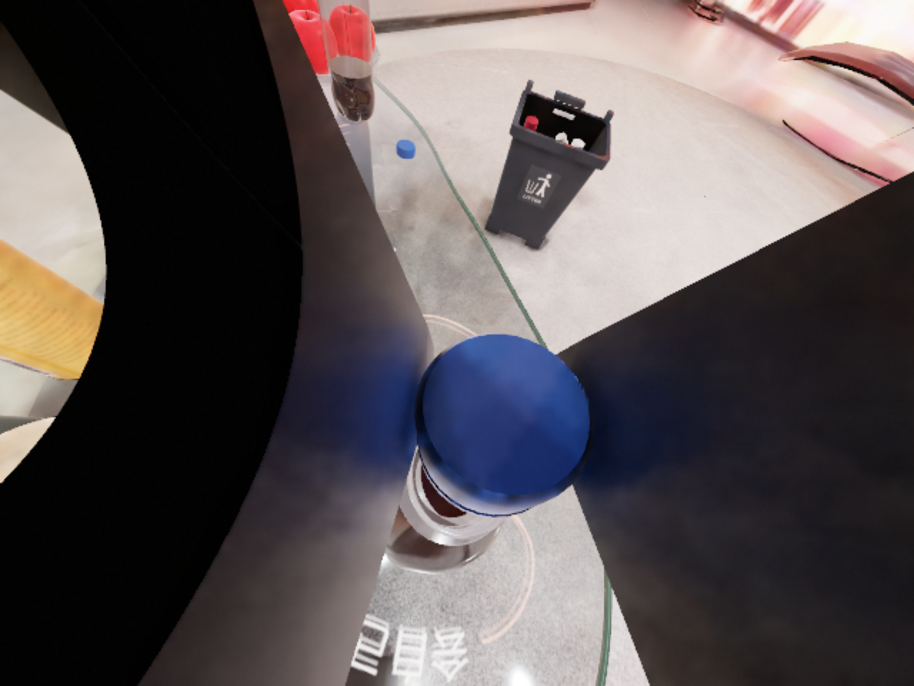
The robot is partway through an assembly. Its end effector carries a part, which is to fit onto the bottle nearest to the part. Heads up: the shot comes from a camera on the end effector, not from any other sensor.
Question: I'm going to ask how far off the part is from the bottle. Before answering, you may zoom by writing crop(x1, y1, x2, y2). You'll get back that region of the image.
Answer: crop(360, 290, 630, 560)
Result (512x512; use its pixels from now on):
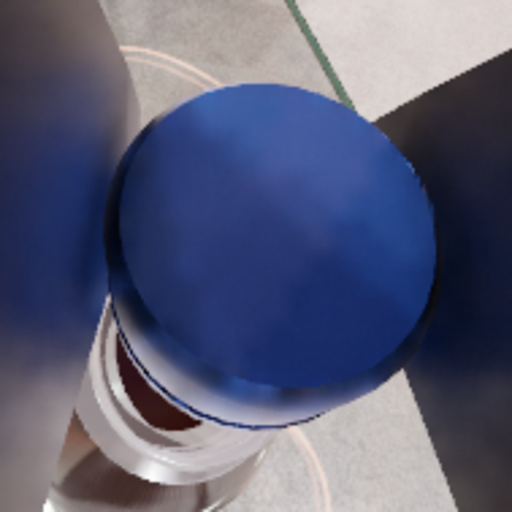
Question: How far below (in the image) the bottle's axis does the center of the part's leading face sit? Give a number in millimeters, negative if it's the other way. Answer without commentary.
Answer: -6.6
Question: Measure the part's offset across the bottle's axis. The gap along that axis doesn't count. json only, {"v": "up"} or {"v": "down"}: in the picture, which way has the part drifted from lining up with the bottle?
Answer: {"v": "up"}
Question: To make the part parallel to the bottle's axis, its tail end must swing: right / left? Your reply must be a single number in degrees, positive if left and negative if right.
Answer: -7.1
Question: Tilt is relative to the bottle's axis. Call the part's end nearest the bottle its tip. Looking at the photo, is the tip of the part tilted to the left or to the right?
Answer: To the right.
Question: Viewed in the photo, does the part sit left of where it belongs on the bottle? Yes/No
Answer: No
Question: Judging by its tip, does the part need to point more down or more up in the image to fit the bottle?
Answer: up
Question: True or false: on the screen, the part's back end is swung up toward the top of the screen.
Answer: True
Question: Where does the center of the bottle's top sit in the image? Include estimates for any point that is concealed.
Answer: (206, 341)
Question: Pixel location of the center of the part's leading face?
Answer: (245, 275)
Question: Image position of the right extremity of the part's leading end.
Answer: (378, 274)
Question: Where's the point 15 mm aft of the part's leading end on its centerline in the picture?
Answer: (268, 229)
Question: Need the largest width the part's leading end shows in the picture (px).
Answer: 284 px
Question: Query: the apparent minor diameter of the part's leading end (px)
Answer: 262 px
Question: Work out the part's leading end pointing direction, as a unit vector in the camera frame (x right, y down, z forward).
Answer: [-0.05, 0.54, 0.84]
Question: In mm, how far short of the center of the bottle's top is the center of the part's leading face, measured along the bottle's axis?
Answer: Unclear from nearly end-on: roughly 0 to 9 mm. A look from the side would settle it.
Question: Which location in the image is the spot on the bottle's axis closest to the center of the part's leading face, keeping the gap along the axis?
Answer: (218, 337)
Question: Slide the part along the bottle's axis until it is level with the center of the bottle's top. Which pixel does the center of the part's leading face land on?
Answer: (231, 284)
